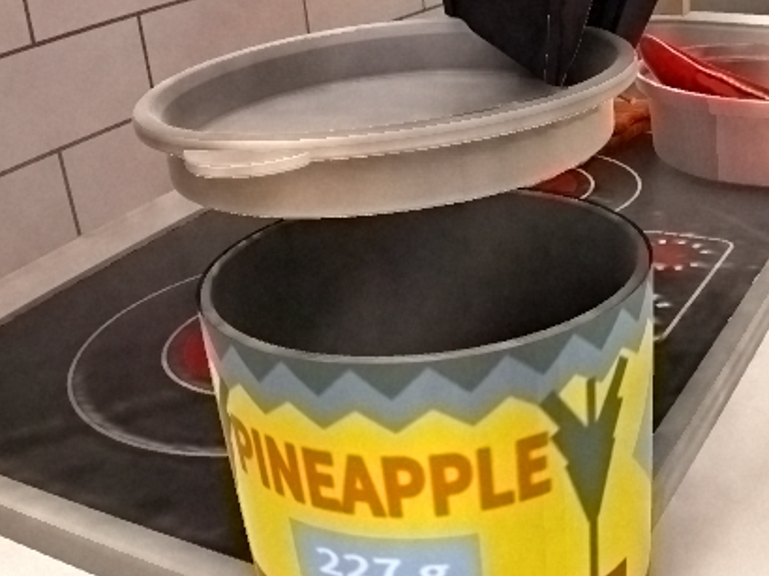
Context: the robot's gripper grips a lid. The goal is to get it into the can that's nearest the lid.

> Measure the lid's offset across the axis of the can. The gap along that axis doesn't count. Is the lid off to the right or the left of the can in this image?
The left

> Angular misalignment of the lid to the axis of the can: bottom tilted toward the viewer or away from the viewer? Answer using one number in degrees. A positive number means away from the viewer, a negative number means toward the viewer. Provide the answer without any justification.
1.1

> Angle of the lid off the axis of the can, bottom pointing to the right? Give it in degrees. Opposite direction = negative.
0.9
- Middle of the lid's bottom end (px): (390,138)
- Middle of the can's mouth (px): (422,257)
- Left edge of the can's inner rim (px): (211,281)
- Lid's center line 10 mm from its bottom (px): (382,64)
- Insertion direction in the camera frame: [0.06, 0.87, 0.48]
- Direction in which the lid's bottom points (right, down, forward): [0.08, 0.86, 0.50]
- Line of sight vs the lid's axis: 74.1 degrees
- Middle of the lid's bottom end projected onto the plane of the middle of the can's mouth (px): (403,262)
